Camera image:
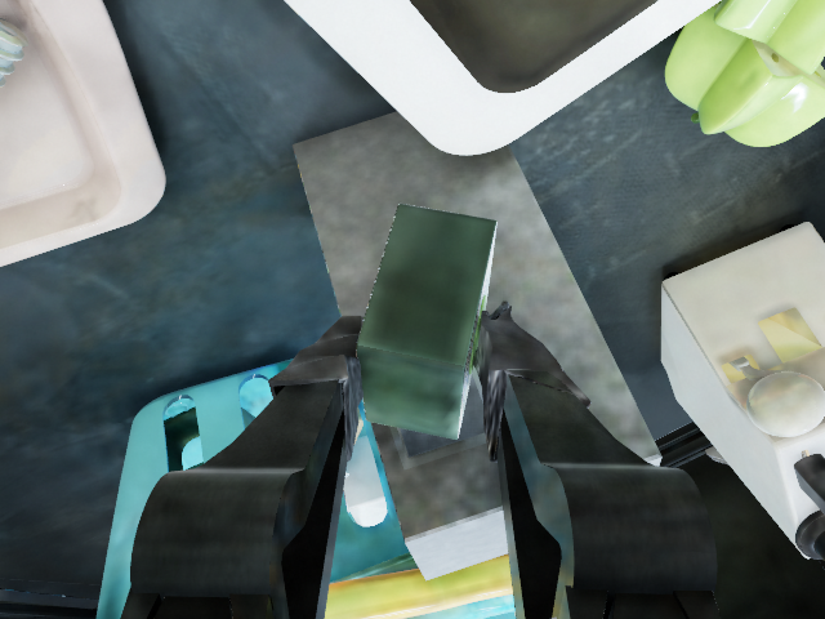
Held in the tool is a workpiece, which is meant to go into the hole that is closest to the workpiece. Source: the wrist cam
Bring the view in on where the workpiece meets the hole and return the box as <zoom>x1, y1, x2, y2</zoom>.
<zoom>280, 260, 580, 560</zoom>
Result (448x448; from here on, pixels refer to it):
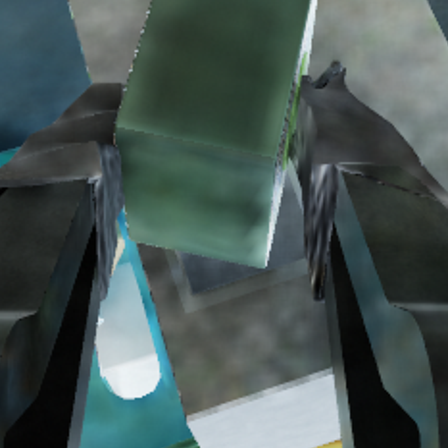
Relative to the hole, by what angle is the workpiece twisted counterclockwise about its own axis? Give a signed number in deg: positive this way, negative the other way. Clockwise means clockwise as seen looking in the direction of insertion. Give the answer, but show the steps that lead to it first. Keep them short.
Across its leading end, its midline runs from x=157, y=140 to x=287, y=166
Matched to the hole, that would run from x=158, y=170 to x=285, y=136
So it's rolled about 29° clockwise
Final answer: -29
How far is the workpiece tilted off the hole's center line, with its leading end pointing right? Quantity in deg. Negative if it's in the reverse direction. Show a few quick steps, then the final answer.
Leading end at x=222, y=153
30 mm back along its center line: x=223, y=55
If it were straight, that would be at x=196, y=56
The difference has a component of 27.1 px right
At about 7.06 px/mm, that's 27.1 / 7.06 = 3.8 mm
Its tail end leans asin(3.8 / 30) = 7° that way, so its leading end points left
Final answer: -7
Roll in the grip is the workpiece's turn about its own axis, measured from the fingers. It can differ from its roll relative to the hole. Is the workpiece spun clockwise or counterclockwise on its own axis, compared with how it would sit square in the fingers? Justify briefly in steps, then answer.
Across its leading end, its midline runs from x=157, y=140 to x=287, y=166
Square in the fingers, that would run from x=155, y=153 to x=288, y=154
So it's rolled about 12° clockwise
Final answer: clockwise
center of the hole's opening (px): x=223, y=170
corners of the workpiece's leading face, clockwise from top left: x=183, y=46, x=307, y=70, x=265, y=272, x=129, y=244
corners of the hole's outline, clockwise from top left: x=128, y=97, x=255, y=56, x=329, y=250, x=188, y=296
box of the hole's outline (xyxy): [128, 56, 329, 296]
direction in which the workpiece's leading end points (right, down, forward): [0.01, 0.52, 0.86]
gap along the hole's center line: 5.3 mm
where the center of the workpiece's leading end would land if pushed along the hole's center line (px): x=226, y=168
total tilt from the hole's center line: 8°
